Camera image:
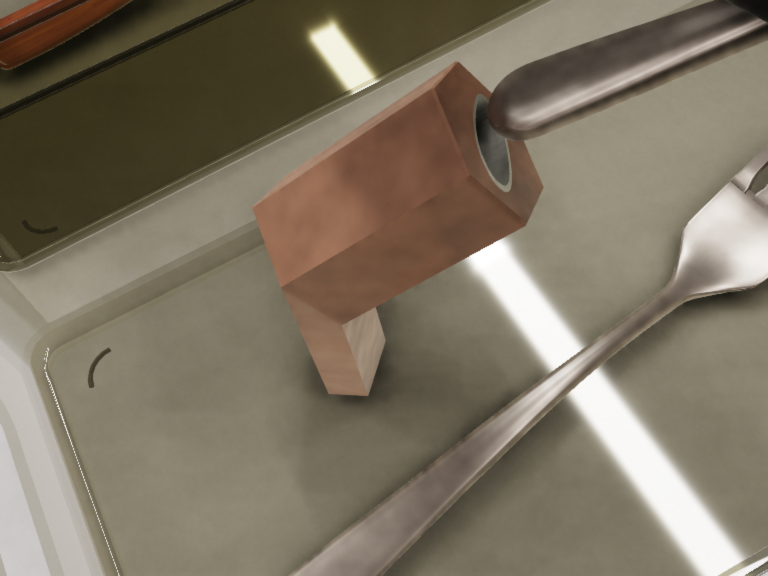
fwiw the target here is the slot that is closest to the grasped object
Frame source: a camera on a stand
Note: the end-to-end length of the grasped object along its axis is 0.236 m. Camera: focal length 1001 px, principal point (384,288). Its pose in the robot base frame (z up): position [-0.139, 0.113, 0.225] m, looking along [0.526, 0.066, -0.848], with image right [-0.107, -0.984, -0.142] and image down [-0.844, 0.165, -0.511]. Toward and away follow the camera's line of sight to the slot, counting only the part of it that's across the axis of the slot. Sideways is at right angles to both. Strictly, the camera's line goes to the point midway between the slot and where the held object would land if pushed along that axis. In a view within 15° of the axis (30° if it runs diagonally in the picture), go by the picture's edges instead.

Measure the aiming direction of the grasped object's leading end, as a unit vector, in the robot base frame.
[0.07, 0.92, -0.38]

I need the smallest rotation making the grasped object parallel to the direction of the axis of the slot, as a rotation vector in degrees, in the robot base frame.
[-10, 2, 3]

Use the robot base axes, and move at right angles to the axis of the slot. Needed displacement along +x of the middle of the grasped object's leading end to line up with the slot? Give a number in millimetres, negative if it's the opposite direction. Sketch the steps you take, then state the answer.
Move toward the bottom of the picture ≈ 4.1 mm, along [-0.73, -0.37, -0.58]
Move to the far side ≈ 2.5 mm, along [0.68, -0.39, -0.62]
x: 4.1 × -0.73 + 2.5 × 0.68 = -1.3 mm
=> -1.3

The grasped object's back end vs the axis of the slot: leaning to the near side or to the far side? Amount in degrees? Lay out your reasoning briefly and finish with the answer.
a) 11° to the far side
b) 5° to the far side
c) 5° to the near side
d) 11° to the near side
If it were straight, the grasped object would be seen about 69° from end-on
It's seen about 74° from end-on
Its back end leans 74 - 69 = 5° to the far side, so its leading end points to the near side
=> b

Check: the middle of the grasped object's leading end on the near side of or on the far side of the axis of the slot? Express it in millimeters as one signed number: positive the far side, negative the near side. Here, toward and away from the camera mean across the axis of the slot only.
-2.5

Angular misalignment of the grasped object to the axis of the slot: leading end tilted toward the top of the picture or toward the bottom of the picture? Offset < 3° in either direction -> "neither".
Up

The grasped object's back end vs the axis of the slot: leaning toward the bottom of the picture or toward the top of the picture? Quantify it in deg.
10° down

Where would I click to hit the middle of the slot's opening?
(492,140)

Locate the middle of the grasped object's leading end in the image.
(488,117)

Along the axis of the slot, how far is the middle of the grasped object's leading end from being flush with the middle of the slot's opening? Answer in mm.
2.7 mm

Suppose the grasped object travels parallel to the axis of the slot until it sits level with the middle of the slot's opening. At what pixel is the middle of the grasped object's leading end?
(476,124)

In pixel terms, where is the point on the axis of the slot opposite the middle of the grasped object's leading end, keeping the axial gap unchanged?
(503,133)
